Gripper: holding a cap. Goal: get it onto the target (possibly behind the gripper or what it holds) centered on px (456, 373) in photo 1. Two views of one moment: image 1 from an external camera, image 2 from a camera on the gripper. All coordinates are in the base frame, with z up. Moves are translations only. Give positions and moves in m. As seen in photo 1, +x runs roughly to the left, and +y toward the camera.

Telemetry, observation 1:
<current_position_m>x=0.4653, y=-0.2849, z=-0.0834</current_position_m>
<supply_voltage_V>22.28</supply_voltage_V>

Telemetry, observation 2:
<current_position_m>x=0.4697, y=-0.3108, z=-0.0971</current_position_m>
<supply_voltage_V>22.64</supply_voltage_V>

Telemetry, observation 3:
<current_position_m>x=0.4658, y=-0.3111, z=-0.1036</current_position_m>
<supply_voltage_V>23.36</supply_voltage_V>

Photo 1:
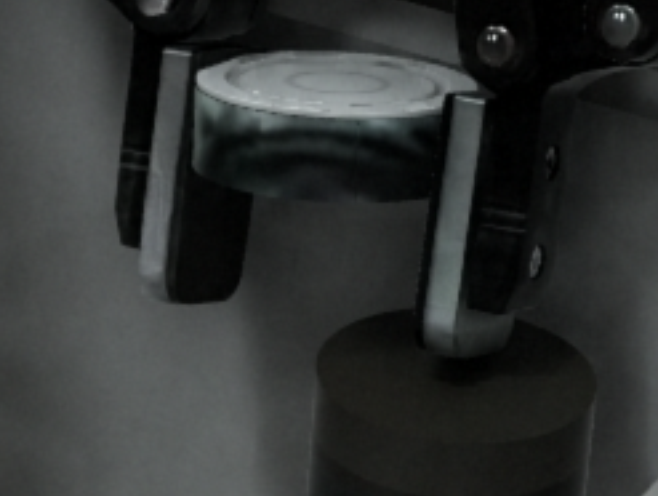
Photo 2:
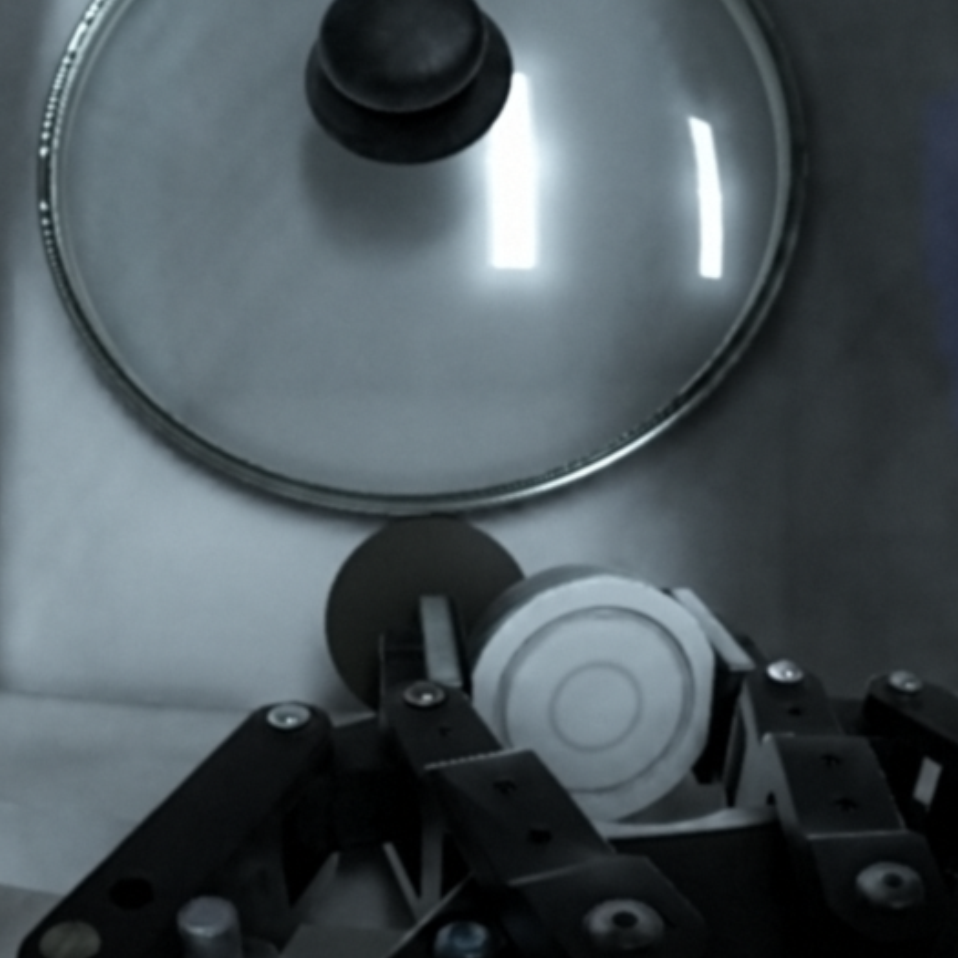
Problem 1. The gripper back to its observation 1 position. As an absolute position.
x=0.4653, y=-0.2849, z=-0.0834
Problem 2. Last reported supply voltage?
23.36 V
